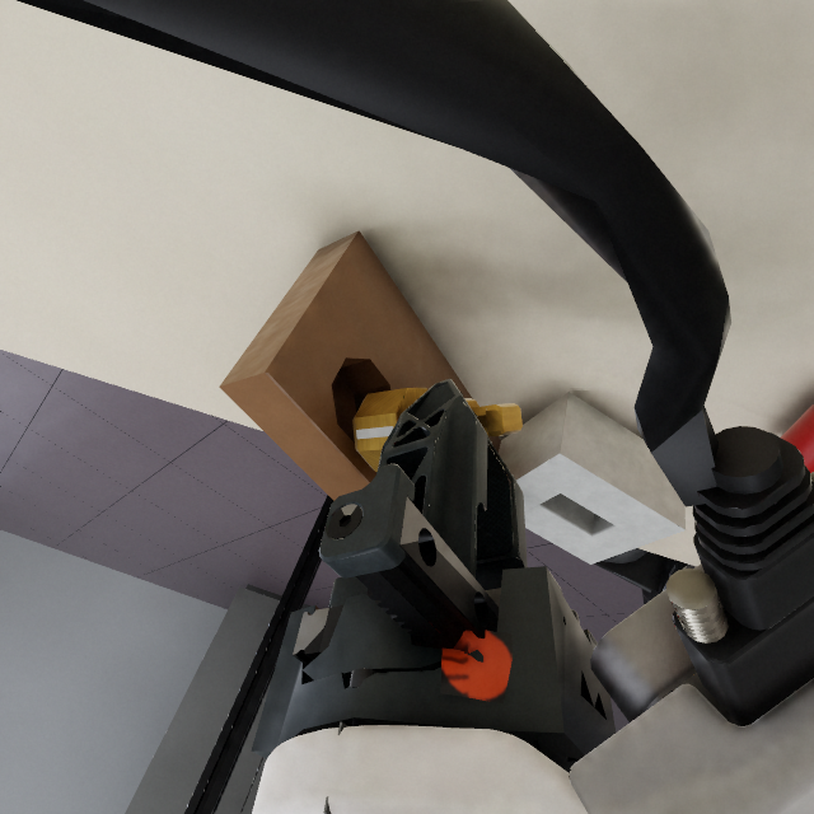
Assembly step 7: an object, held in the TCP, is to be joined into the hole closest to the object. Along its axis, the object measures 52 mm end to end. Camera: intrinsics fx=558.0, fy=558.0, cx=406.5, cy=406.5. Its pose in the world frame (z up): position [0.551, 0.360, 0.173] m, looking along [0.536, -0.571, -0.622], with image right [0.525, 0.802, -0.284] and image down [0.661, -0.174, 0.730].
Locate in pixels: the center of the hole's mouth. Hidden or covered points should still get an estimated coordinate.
(365, 403)
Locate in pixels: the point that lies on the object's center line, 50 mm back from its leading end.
(507, 419)
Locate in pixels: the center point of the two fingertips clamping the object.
(458, 404)
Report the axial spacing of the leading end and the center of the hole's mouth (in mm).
2.1 mm
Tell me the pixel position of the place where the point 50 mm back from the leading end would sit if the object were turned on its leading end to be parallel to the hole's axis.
(506, 407)
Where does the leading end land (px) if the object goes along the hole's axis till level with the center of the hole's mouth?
(370, 433)
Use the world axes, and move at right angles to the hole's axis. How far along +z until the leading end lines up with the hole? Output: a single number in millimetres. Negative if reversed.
-7.6
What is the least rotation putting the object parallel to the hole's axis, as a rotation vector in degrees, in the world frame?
[-3, 0, 2]
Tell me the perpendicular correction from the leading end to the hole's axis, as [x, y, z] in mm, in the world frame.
[-7.3, 0.0, -7.6]
